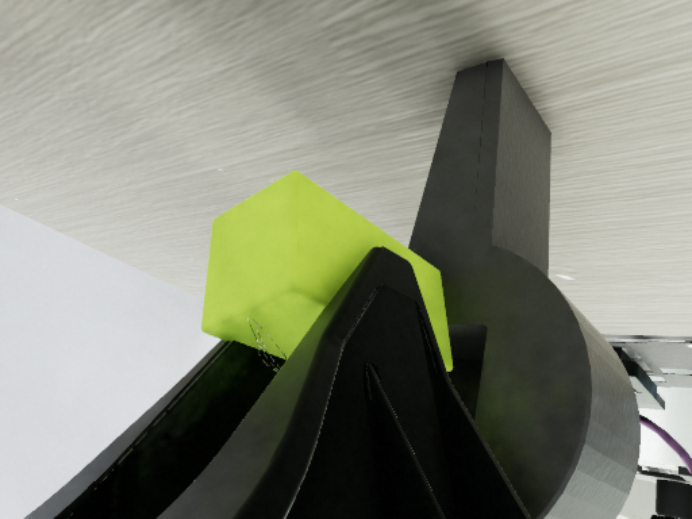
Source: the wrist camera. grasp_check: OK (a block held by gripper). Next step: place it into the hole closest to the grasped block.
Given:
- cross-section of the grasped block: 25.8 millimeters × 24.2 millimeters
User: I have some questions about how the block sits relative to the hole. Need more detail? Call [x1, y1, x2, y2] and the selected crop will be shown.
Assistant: [170, 159, 530, 519]
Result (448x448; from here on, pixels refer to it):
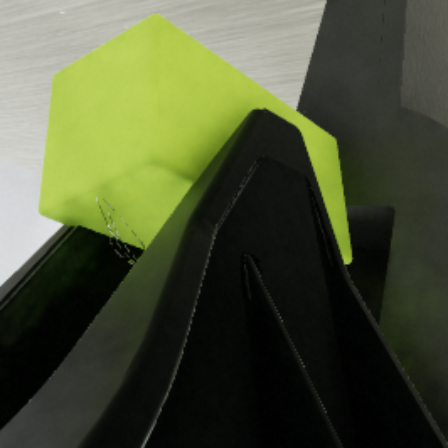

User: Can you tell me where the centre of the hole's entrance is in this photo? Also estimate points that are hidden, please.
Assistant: [312, 283]

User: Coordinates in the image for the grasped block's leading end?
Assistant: [292, 216]

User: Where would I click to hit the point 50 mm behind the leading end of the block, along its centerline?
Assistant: [98, 113]

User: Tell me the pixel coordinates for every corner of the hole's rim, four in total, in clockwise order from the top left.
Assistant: [265, 203], [396, 206], [370, 382], [233, 356]

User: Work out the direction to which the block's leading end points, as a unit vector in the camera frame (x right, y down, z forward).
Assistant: [0.64, 0.39, 0.66]

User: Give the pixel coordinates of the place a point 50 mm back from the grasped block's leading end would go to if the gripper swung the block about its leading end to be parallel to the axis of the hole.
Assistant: [110, 106]

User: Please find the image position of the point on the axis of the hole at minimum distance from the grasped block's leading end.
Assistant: [304, 279]

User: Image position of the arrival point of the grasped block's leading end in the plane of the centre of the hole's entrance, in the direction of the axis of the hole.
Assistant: [299, 220]

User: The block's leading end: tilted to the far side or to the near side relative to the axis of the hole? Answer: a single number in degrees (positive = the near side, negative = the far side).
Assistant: 2

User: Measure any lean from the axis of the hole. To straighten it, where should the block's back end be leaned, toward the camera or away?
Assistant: It should be leaned toward the camera.

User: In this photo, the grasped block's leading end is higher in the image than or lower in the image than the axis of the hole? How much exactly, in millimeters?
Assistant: Higher, 9.3 mm

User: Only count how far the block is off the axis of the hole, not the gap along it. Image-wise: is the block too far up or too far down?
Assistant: Too far up

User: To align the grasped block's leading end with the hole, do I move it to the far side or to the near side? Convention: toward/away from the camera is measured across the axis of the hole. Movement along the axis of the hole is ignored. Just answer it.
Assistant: Near side

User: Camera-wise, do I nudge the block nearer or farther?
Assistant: nearer

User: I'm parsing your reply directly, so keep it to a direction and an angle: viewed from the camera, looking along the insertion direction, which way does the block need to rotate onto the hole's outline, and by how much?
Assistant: clockwise 18°

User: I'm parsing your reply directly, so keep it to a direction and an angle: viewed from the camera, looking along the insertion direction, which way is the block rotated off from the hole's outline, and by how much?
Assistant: counterclockwise 18°

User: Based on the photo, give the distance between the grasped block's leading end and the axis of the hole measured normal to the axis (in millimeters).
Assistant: 13.1 mm
